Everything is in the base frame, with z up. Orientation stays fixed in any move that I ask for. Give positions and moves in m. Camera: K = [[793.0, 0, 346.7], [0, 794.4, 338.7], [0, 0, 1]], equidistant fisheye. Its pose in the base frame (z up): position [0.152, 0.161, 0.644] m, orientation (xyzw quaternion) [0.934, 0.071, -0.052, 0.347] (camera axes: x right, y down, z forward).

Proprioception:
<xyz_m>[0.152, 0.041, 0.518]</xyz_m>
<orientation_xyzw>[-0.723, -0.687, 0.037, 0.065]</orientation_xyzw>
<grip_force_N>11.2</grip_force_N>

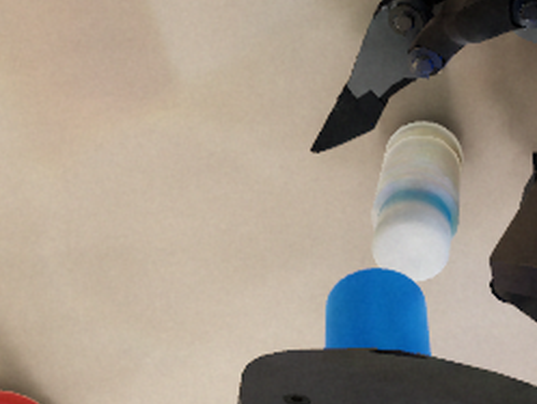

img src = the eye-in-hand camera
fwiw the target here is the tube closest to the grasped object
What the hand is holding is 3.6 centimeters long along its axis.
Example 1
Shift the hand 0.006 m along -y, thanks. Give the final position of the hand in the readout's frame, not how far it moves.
[0.152, 0.035, 0.518]

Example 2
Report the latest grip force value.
11.2 N
